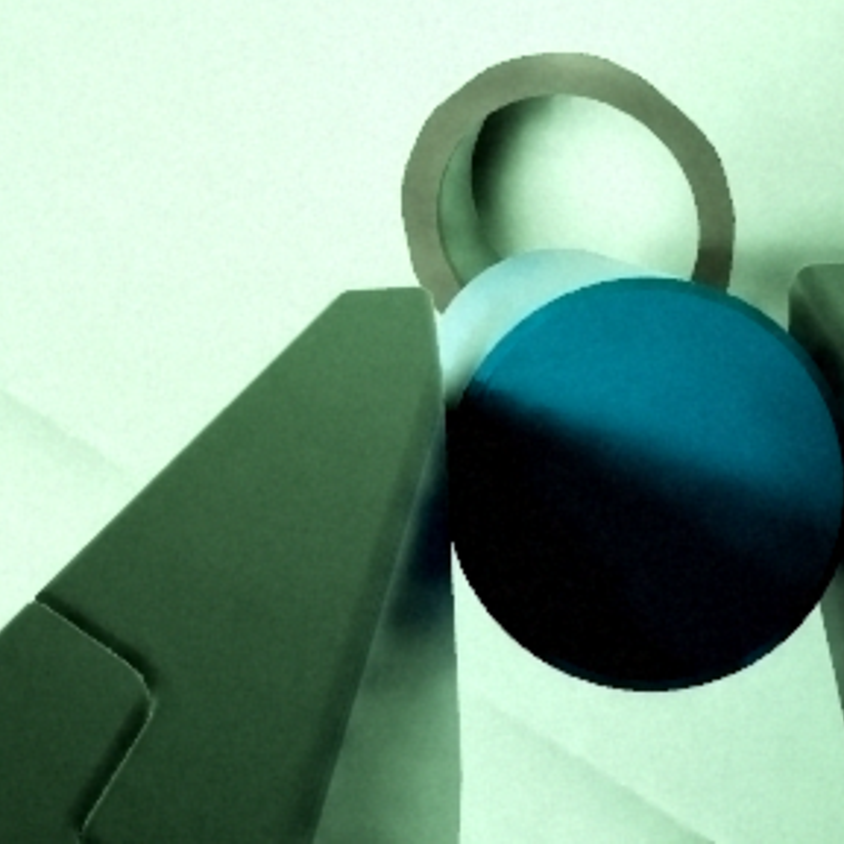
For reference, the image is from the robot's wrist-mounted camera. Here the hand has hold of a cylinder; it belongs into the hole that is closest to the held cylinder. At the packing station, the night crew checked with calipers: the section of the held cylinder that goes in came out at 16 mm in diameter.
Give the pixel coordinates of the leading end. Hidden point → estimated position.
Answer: (560, 384)
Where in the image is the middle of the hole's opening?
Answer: (565, 224)
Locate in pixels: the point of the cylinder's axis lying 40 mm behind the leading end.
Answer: (625, 453)
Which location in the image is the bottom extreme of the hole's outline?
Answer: (563, 352)
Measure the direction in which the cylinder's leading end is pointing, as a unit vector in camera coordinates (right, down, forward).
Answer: [-0.02, 0.08, 1.00]
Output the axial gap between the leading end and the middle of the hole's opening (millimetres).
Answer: 12 mm
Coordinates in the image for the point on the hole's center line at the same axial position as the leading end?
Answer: (514, 291)
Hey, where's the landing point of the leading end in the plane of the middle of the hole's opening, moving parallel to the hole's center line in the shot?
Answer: (607, 311)
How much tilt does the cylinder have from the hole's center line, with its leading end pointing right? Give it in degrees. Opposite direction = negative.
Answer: -17
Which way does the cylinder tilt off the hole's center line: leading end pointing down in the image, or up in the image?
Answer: Down
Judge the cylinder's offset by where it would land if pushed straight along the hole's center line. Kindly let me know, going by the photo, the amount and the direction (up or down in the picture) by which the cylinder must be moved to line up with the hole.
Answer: Up, 6 mm
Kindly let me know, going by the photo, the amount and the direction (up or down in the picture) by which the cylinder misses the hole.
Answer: Down, 6 mm
